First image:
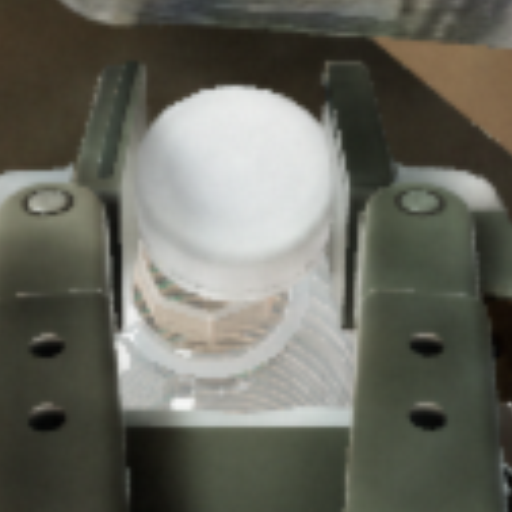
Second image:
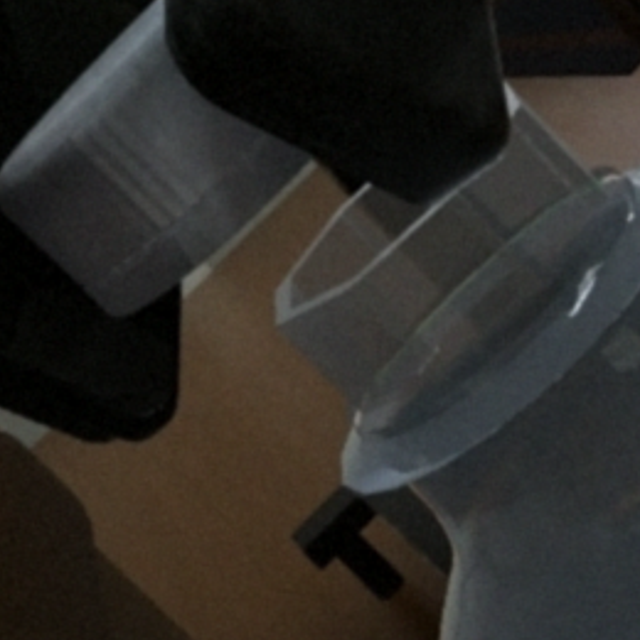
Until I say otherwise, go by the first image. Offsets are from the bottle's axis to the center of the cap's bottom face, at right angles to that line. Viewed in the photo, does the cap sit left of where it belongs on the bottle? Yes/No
No
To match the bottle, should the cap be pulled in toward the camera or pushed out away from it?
Pulled in
